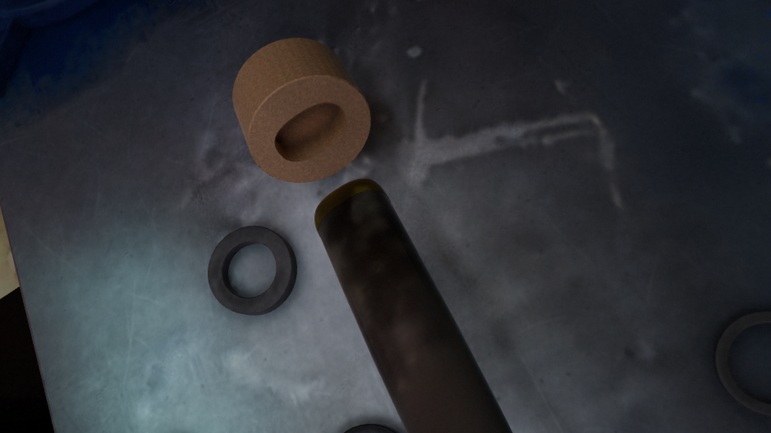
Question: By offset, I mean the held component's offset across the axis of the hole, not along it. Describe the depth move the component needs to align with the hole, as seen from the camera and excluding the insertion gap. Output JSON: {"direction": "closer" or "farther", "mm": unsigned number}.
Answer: {"direction": "closer", "mm": 15}
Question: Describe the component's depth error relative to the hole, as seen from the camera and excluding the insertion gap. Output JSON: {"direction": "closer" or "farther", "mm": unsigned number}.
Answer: {"direction": "farther", "mm": 15}
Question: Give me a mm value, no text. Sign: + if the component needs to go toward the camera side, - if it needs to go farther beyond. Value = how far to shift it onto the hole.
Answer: 15
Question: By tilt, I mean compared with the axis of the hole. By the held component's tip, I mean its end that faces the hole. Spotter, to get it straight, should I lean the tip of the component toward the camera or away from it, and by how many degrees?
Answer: Toward the camera, 5°
